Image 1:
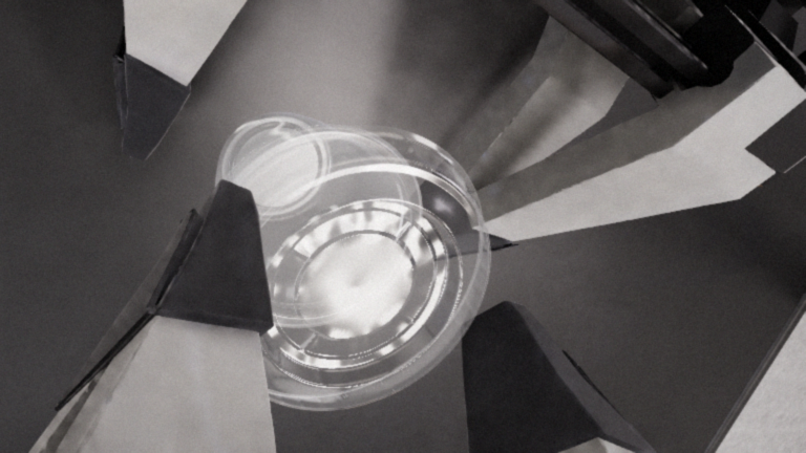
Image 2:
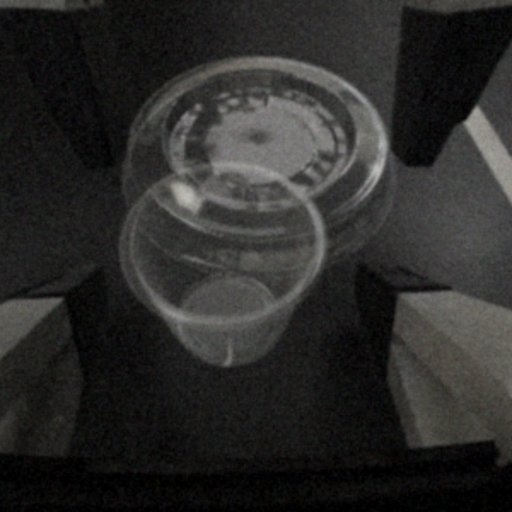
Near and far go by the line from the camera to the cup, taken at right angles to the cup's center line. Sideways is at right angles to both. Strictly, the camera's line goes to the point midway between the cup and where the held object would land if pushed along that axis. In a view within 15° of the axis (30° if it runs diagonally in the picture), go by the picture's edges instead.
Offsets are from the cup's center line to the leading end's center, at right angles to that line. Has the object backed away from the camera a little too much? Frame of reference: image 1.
No
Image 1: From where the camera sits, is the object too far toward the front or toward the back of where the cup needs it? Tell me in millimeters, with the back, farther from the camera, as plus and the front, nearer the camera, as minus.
-9 mm
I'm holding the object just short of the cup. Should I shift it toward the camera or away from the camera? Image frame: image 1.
I should shift it away from the camera.
